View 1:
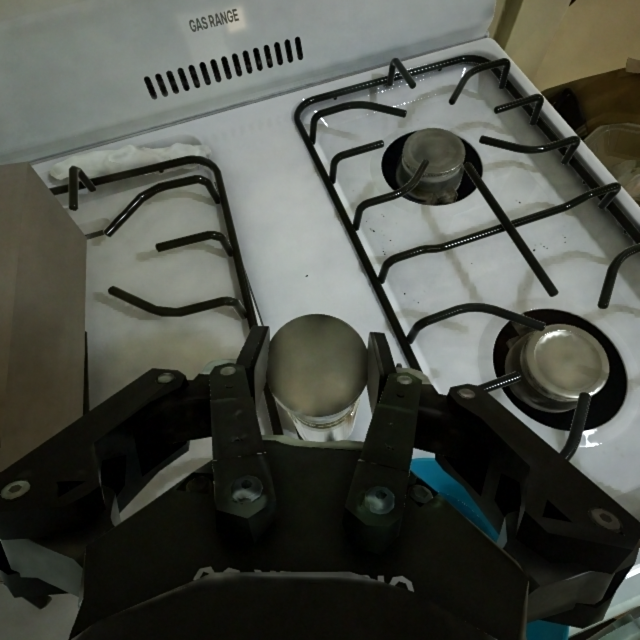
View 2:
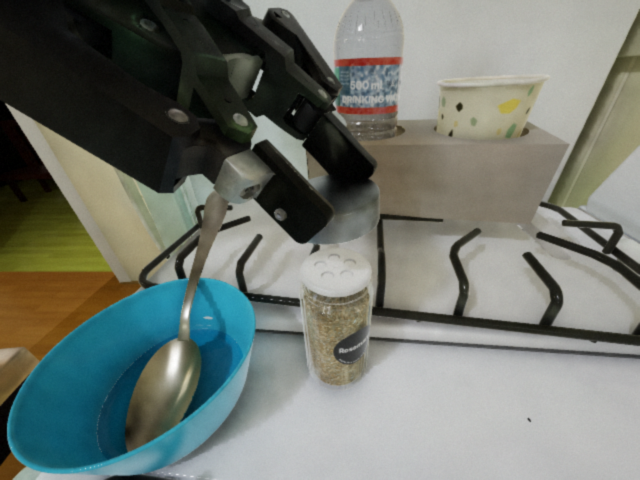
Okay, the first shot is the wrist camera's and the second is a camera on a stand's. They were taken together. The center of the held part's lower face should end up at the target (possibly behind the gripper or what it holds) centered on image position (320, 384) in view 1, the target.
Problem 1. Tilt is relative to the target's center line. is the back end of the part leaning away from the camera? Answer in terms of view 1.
no

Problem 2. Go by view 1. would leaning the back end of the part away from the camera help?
yes

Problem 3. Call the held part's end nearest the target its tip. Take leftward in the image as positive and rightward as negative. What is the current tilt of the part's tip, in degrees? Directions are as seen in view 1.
4°

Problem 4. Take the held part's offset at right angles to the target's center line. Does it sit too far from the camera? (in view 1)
No.

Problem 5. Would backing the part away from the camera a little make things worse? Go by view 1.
No

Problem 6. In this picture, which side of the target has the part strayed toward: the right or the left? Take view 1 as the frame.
It has strayed toward the left.

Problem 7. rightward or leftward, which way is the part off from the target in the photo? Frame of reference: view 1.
leftward

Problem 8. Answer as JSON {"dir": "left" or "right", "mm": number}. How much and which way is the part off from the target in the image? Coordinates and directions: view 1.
{"dir": "left", "mm": 0.8}
